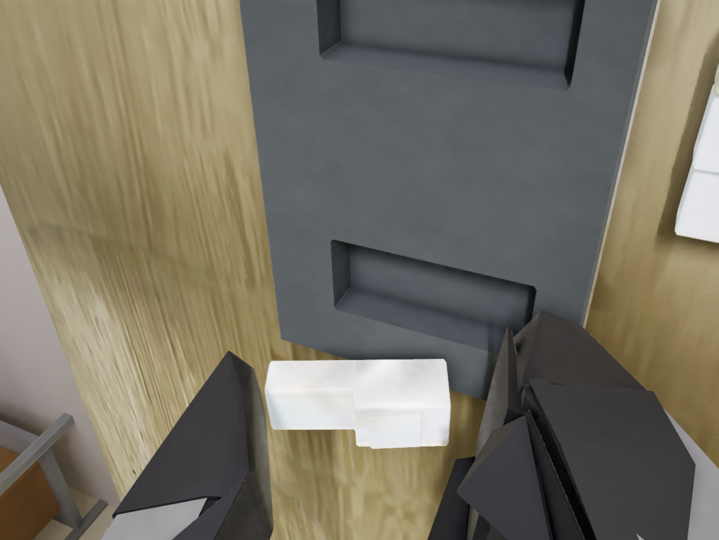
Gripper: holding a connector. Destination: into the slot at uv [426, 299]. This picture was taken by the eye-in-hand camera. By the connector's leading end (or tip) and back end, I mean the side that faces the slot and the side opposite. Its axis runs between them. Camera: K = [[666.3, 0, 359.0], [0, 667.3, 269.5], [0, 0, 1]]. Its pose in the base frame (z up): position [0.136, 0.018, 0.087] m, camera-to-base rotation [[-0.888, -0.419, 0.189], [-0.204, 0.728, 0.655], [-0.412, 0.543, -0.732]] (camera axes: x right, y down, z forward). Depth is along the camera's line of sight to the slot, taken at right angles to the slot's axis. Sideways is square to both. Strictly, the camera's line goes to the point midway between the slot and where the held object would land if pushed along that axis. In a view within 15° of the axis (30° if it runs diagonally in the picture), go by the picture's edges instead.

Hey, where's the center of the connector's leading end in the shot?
[358, 379]
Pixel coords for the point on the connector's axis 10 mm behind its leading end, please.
[356, 433]
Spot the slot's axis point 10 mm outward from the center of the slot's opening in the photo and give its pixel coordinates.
[400, 342]
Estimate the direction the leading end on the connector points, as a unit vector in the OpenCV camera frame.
[0.03, -0.62, 0.79]
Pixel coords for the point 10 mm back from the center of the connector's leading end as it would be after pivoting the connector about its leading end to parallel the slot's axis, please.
[328, 426]
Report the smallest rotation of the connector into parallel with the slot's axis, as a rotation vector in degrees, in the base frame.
[-4, 23, 0]
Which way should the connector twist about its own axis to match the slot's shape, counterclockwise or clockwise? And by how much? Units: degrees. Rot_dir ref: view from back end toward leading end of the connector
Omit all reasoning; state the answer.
clockwise, 1°
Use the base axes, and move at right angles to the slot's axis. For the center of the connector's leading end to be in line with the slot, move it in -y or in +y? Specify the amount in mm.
-y, 13 mm
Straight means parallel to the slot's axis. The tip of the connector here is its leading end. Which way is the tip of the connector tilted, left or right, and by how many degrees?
Left, 22 degrees
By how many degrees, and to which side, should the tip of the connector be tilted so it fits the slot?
22° to the right
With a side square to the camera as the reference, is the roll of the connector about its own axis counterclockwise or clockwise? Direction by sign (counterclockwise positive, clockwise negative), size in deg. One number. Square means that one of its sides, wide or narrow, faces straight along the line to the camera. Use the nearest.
4
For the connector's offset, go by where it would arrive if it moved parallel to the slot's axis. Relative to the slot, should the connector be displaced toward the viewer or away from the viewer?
Toward the viewer
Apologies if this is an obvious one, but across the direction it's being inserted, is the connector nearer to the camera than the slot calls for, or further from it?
further
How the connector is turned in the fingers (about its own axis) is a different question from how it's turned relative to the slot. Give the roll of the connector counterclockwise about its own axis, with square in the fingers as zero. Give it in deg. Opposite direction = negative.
1
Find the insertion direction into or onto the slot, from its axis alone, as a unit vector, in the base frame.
[0.00, 0.00, -1.00]
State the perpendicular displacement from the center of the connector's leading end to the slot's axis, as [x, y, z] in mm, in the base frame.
[-4.3, -13.3, 0.0]
